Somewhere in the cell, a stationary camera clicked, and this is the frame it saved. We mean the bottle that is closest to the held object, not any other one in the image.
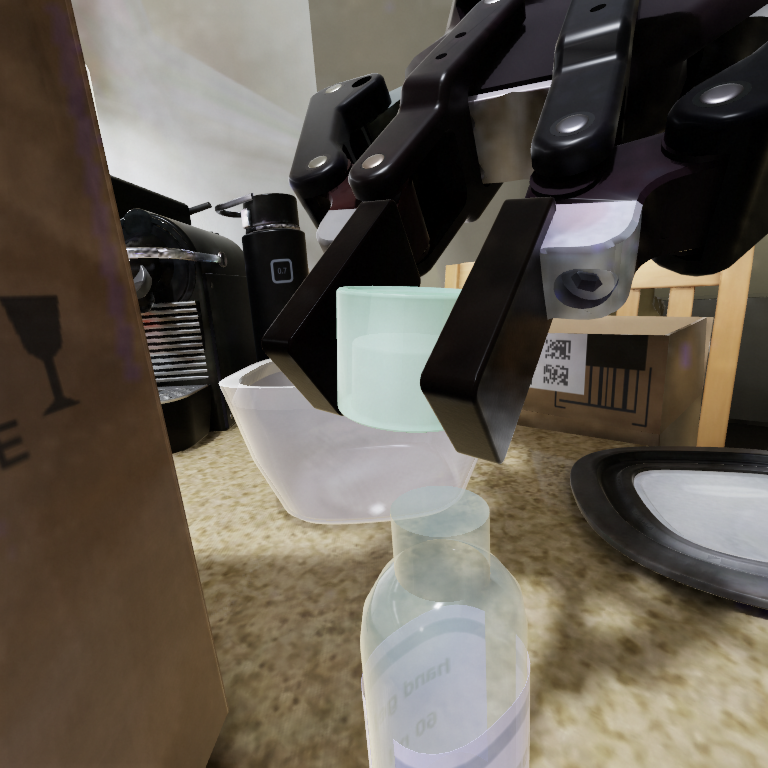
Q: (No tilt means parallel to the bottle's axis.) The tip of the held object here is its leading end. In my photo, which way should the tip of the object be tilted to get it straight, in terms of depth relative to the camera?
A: Toward the camera
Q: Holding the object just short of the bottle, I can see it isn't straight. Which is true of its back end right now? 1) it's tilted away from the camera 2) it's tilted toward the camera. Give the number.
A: 2
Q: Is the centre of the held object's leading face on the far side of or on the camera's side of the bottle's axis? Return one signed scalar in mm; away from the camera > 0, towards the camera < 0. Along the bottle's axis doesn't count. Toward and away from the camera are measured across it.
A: -2.7
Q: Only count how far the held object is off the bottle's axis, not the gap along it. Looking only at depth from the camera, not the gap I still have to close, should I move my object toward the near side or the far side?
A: Toward the far side.
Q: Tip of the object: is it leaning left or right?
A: Left.
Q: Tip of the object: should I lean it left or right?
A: Right.
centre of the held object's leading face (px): (406, 407)
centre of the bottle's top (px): (439, 508)
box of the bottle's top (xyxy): [390, 485, 489, 537]
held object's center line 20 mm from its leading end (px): (412, 292)
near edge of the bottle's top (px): (442, 537)
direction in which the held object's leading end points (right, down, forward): [-0.03, 0.96, 0.27]
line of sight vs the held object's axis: 71 degrees
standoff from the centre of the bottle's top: 21.3 mm
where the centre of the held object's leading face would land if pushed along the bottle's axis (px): (413, 516)
